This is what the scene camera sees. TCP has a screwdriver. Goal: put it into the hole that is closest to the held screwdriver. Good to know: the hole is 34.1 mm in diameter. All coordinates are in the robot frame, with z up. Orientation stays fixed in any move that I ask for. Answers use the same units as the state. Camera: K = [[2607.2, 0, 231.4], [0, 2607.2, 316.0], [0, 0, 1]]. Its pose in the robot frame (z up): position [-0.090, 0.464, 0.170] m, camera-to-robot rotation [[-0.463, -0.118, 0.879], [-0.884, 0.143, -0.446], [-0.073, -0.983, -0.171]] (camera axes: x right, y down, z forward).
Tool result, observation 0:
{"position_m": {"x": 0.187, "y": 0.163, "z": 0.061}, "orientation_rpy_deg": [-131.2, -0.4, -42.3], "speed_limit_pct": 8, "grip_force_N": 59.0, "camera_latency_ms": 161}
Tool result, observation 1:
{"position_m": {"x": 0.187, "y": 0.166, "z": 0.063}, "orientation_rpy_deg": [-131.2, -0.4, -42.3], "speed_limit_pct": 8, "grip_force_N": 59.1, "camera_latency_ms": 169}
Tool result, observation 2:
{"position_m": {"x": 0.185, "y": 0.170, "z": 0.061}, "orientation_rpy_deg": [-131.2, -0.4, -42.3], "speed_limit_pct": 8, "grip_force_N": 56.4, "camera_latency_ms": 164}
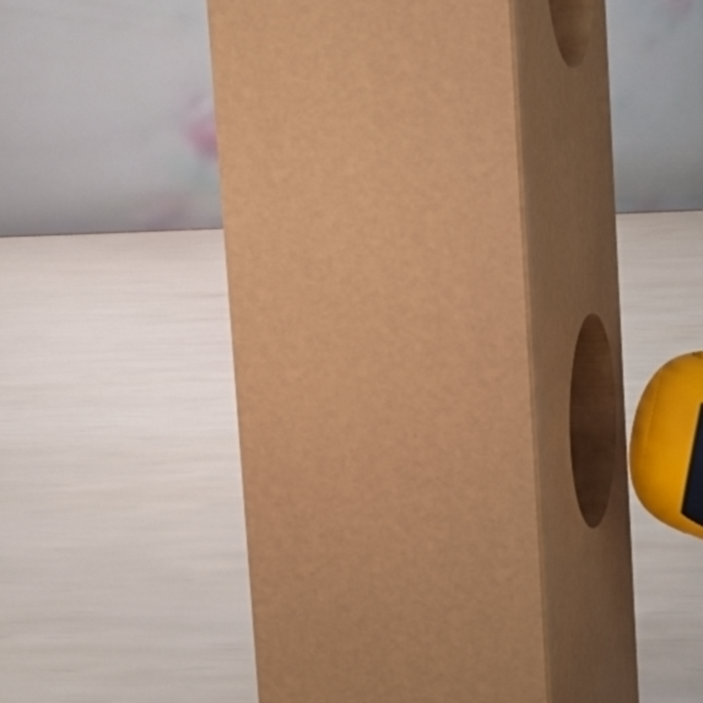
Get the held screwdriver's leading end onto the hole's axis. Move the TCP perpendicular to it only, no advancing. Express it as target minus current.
{"x": 0.002, "y": -0.002, "z": 0.001}
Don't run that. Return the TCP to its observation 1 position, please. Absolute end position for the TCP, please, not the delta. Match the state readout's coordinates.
{"x": 0.187, "y": 0.166, "z": 0.063}
